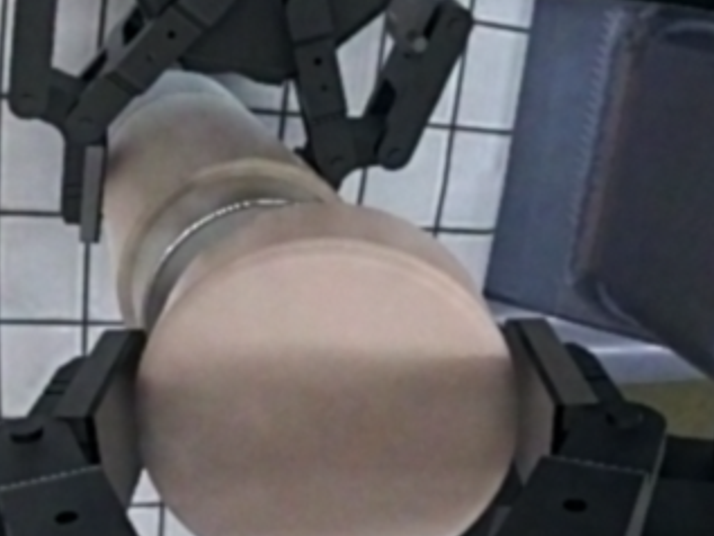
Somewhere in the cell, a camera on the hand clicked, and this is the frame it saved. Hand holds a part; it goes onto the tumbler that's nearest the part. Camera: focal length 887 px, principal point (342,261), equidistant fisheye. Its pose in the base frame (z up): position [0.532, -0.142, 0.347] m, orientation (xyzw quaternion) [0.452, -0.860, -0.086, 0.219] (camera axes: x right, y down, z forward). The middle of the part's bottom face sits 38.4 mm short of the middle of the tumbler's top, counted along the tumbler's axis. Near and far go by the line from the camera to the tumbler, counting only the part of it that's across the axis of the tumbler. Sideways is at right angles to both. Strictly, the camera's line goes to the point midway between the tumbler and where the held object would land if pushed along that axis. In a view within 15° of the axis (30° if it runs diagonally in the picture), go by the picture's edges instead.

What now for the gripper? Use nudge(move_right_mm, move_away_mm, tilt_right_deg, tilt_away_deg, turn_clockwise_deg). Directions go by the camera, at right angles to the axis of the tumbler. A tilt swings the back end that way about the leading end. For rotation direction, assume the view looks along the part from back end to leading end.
nudge(-5.8, 4.3, 13, 11, 0)
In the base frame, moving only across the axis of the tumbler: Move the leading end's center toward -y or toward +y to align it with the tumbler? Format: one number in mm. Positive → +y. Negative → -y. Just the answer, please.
6
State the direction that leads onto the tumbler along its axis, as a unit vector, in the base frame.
[0.00, 0.00, -1.00]
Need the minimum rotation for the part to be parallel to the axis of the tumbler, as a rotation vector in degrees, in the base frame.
[12, -12, 0]
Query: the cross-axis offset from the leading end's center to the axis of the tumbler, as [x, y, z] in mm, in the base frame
[-3.7, 6.2, 0.0]
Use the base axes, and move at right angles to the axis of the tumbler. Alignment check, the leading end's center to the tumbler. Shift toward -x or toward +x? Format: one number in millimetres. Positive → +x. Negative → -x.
-4
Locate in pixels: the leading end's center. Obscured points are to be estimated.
(326,367)
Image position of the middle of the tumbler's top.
(264,317)
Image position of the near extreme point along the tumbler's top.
(203,215)
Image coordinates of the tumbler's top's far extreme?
(318,407)
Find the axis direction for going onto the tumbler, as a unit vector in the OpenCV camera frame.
[-0.30, -0.35, 0.89]
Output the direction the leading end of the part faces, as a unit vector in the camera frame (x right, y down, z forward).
[-0.02, -0.30, 0.95]
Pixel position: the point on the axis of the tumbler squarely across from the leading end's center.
(309,399)
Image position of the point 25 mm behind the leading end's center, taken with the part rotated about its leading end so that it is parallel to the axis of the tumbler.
(369,436)
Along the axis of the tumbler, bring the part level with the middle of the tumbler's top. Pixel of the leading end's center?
(277,290)
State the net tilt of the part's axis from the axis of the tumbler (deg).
17°
